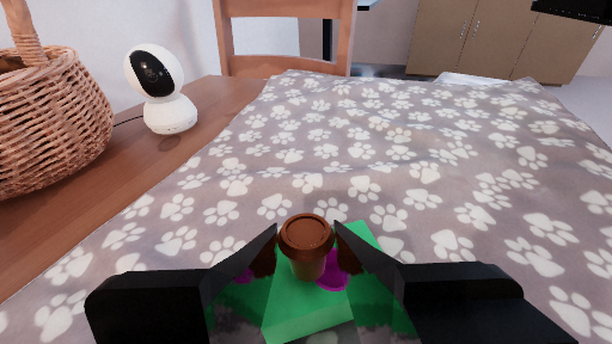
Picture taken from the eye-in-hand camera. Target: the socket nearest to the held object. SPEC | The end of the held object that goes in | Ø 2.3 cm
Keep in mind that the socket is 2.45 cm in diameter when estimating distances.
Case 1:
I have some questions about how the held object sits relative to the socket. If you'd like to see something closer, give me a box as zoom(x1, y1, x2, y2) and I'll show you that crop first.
zoom(240, 180, 400, 340)
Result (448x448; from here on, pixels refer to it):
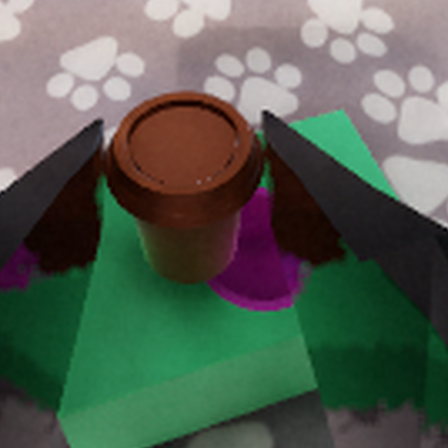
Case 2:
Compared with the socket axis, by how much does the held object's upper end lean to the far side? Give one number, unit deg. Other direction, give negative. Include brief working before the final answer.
If it were straight, the held object would be seen about 30° from end-on
It's seen about 36° from end-on
Its upper end leans 36 - 30 = 6° to the far side, so its lower end points to the near side
Answer: 6
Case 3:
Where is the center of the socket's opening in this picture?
x=260, y=244
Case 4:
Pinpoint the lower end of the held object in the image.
x=190, y=245
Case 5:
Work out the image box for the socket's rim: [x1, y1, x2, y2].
[203, 195, 317, 300]
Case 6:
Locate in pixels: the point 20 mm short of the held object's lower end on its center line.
x=185, y=182
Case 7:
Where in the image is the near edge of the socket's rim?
x=262, y=301
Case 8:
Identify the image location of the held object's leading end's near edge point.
x=188, y=288
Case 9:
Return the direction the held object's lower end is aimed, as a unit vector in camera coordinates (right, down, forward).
[0.05, 0.84, 0.55]
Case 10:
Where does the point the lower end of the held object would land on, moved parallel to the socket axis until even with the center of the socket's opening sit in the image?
x=190, y=251
